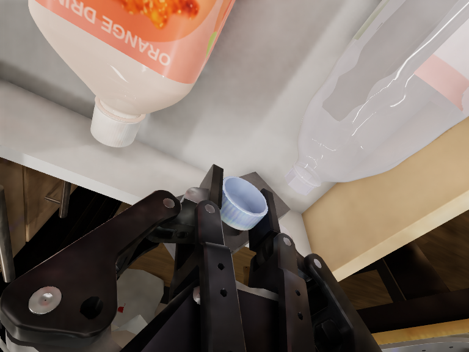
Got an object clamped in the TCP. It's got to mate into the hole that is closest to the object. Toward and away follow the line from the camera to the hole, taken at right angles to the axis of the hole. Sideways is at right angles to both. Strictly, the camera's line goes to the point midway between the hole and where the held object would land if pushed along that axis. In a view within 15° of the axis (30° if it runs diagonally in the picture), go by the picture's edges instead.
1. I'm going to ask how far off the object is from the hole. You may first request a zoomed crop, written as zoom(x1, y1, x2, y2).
zoom(140, 130, 310, 300)
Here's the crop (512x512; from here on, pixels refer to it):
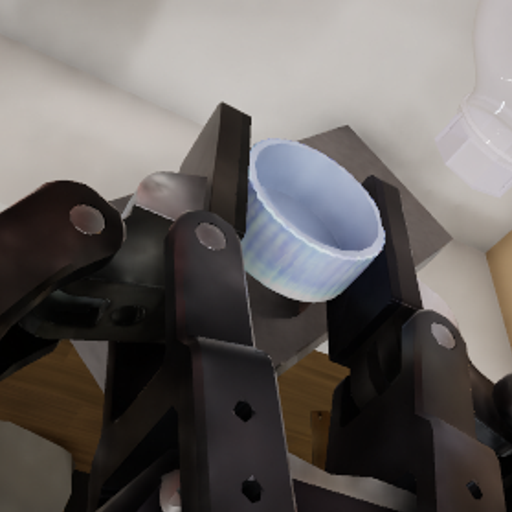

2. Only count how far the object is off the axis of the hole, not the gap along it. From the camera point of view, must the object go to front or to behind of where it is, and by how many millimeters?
To behind, 19.6 mm

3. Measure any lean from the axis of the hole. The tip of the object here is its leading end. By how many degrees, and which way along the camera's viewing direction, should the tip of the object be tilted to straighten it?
6° away from the camera
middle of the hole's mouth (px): [258, 259]
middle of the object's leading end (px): [281, 240]
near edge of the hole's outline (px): [226, 298]
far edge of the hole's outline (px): [286, 226]
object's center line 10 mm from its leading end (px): [306, 208]
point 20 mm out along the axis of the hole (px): [298, 210]
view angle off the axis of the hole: 47 degrees
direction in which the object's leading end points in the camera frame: [-0.51, 0.72, 0.47]
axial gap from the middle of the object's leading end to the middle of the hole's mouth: 26.4 mm
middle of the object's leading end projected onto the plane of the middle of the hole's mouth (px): [226, 308]
